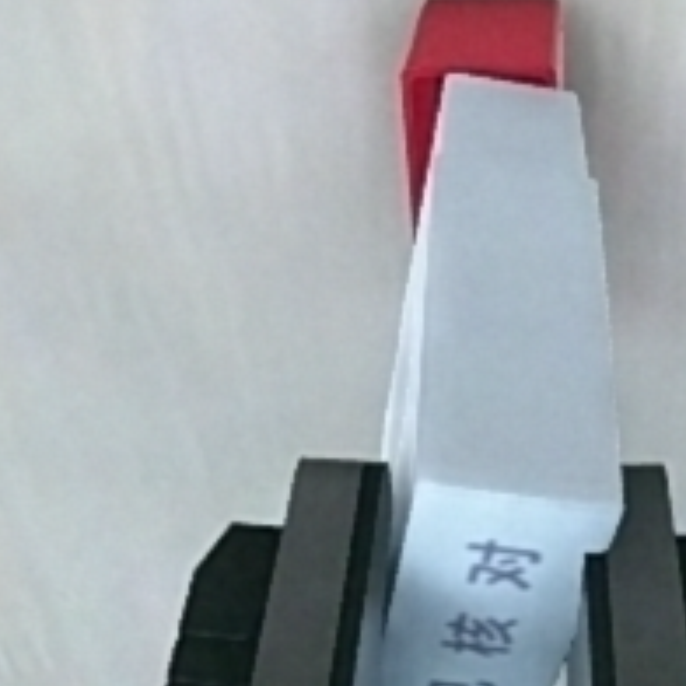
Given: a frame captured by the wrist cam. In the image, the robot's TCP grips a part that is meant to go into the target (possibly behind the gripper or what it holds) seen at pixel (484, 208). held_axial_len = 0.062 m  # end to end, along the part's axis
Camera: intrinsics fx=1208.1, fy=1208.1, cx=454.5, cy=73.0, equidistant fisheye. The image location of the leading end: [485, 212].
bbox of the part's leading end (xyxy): [401, 71, 579, 335]
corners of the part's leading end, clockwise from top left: [446, 71], [579, 93], [519, 335], [401, 318]
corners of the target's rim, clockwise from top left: [408, 74], [549, 74], [552, 327], [427, 325]
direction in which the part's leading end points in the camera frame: [0.03, -0.43, 0.90]
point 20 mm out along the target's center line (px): [469, 311]
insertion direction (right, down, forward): [0.10, -0.43, 0.90]
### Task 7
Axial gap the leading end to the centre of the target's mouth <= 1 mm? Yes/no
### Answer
yes
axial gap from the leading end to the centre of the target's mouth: 0.9 mm
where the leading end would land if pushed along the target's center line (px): [486, 208]
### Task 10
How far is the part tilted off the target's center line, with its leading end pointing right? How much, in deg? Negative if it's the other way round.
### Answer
-4
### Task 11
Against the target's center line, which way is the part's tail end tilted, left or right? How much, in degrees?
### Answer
right, 4 degrees
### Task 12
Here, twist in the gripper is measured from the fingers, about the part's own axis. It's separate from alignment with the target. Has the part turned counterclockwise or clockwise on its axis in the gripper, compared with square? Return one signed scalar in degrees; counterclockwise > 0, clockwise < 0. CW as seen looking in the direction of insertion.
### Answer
-10
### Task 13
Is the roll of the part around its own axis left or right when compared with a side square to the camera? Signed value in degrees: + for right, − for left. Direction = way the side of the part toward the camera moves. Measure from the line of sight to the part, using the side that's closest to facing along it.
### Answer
9
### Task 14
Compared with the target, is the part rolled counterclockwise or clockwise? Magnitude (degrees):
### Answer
clockwise, 12 degrees
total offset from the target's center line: 0.2 mm
